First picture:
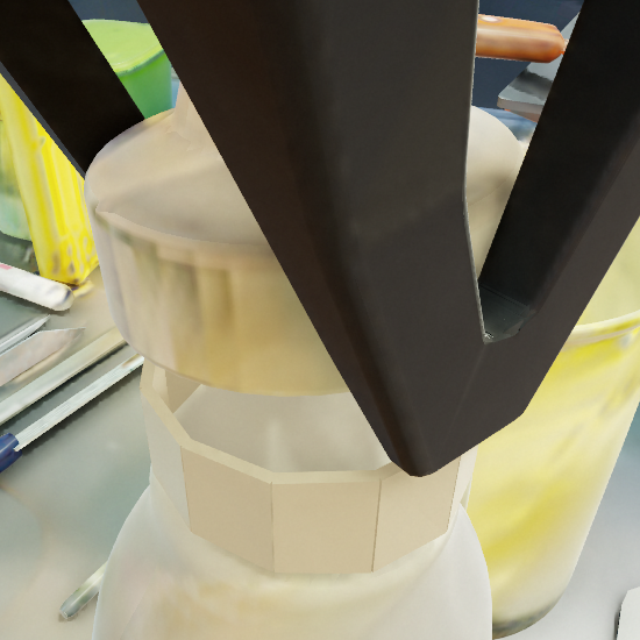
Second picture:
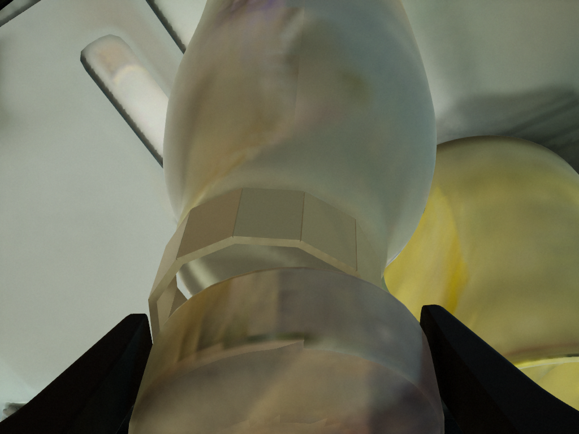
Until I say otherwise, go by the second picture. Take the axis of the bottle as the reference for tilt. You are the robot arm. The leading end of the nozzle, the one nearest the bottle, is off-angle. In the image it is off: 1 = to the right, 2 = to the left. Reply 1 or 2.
2
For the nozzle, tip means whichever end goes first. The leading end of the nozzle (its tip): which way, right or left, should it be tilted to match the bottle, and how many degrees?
Right, 5°
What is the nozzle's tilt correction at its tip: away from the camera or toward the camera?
The tip needs 4° toward the camera.
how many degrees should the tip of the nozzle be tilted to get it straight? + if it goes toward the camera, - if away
+4°
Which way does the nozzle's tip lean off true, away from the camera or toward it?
Away
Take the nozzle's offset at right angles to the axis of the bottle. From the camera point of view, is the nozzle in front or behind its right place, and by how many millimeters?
Behind, 1.7 mm
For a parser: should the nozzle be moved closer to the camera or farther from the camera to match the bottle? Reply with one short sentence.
It should be moved closer to the camera.
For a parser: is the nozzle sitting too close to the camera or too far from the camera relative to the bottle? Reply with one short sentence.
It is too far from the camera.
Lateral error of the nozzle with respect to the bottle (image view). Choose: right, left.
Right
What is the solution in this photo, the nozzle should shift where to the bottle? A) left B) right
A
